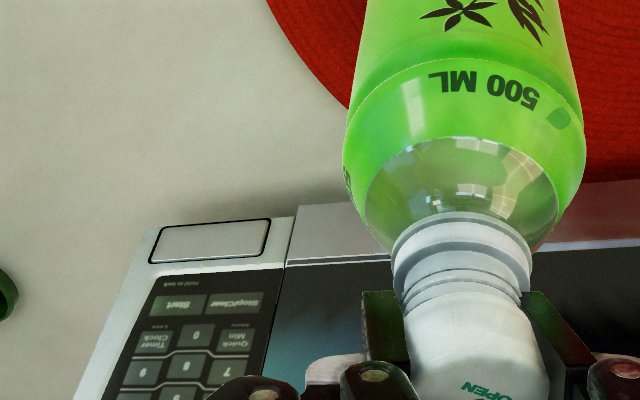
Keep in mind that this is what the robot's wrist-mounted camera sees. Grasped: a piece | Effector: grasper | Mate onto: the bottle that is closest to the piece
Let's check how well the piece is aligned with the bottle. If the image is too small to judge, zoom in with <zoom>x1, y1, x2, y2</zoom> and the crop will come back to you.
<zoom>390, 150, 640, 400</zoom>
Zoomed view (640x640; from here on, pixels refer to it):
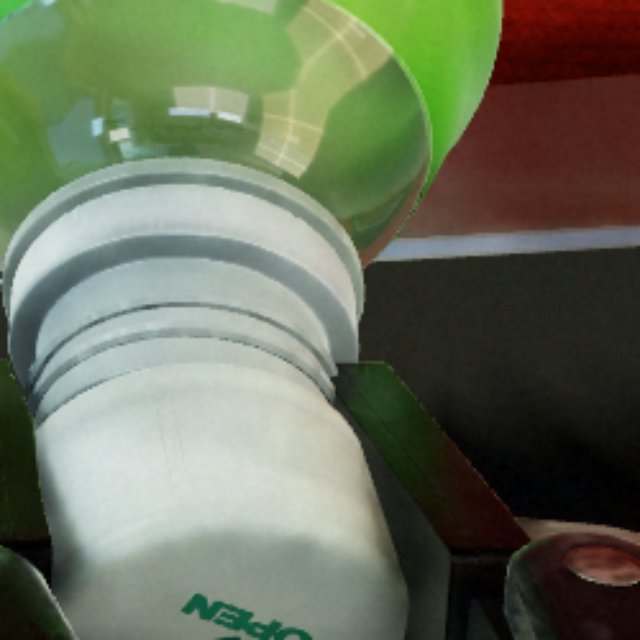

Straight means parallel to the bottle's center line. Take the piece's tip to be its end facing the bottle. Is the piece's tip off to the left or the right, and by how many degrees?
The left, 9°

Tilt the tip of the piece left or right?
Right

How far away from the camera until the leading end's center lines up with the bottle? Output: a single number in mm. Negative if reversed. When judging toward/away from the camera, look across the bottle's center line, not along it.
2.0

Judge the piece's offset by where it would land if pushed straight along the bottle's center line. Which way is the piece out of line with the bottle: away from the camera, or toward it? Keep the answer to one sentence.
It is out of line toward the camera.

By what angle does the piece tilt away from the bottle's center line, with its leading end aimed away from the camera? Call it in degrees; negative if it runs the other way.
7

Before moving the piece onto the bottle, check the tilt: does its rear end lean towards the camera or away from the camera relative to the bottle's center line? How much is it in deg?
7° towards

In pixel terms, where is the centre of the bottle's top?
(181, 466)

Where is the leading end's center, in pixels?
(181, 491)

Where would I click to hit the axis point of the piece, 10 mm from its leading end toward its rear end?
(201, 584)

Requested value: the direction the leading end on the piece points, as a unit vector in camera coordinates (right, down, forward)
[0.00, -0.57, 0.82]

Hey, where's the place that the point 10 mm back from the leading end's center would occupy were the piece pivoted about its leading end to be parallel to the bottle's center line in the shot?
(181, 595)

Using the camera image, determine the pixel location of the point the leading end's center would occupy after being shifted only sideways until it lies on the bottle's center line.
(181, 506)

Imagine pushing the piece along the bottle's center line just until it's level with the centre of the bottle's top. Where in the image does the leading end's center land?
(181, 451)
